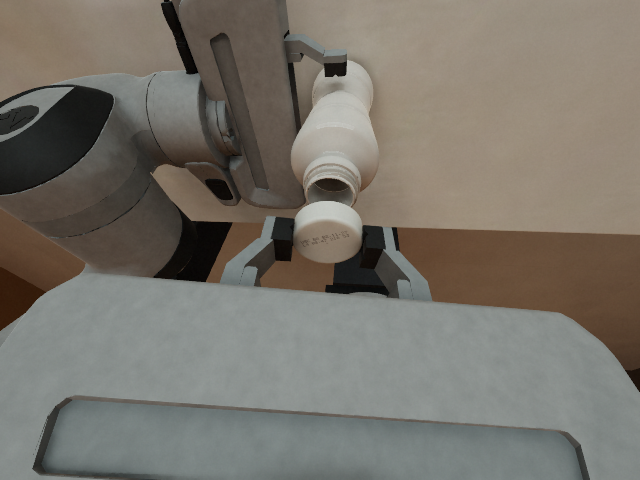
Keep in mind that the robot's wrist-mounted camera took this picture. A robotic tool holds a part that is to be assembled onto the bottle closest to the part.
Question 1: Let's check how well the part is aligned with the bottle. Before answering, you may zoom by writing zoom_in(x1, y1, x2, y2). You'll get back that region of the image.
zoom_in(270, 120, 420, 270)
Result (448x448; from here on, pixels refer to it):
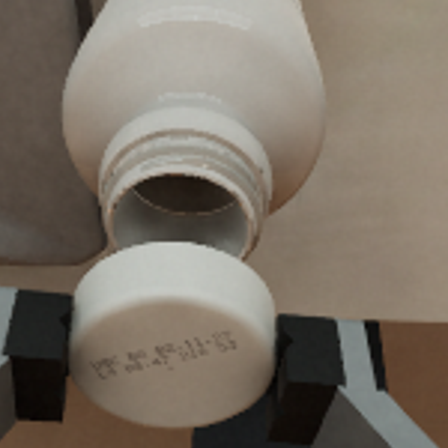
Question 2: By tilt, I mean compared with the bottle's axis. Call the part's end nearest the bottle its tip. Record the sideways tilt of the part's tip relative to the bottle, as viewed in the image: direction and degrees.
Left, 3°
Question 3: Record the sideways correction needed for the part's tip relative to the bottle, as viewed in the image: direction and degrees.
Right, 3°
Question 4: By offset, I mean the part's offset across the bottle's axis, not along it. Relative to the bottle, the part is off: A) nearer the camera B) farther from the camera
A
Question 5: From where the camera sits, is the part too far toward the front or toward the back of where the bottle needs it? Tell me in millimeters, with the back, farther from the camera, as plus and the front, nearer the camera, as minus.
-3.8 mm
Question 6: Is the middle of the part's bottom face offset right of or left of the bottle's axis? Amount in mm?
right, 0.7 mm
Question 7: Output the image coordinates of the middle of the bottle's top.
[179, 232]
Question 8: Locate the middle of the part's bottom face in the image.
[172, 318]
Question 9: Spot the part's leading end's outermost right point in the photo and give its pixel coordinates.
[273, 326]
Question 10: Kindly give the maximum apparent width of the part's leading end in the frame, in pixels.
203 px
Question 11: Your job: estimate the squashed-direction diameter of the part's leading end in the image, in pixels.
143 px
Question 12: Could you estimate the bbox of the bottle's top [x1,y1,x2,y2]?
[105, 168, 255, 286]
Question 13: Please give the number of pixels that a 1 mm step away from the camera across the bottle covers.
3.5
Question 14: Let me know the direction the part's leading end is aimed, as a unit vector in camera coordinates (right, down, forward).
[0.05, -0.75, 0.66]
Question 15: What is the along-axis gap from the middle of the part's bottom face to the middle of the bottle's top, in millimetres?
29.8 mm
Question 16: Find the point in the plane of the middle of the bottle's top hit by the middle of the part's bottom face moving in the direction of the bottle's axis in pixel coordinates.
[184, 218]
